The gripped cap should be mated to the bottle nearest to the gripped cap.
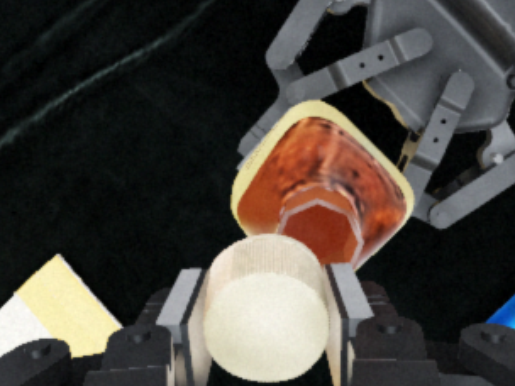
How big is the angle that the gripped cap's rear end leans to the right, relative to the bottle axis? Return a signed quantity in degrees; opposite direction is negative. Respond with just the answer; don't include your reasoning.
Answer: +6

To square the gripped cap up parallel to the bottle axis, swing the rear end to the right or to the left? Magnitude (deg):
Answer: 6° left

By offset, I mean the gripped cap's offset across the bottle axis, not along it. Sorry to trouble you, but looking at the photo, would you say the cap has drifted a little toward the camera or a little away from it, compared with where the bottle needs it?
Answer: away

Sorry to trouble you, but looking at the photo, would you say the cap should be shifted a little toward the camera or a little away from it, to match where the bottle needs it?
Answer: toward

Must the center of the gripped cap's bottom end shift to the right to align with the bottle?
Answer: yes

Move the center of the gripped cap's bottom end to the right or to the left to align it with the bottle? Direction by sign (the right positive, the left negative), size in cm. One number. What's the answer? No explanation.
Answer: +1.19

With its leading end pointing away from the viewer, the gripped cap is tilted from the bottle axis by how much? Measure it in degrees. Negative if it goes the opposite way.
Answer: -4
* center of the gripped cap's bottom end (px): (266, 285)
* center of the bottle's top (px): (317, 243)
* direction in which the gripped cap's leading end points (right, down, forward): [-0.03, -0.38, 0.93]
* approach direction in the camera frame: [0.06, -0.30, 0.95]
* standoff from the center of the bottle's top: 0.32 cm
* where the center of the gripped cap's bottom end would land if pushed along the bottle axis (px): (267, 281)
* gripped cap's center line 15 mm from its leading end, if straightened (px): (260, 305)
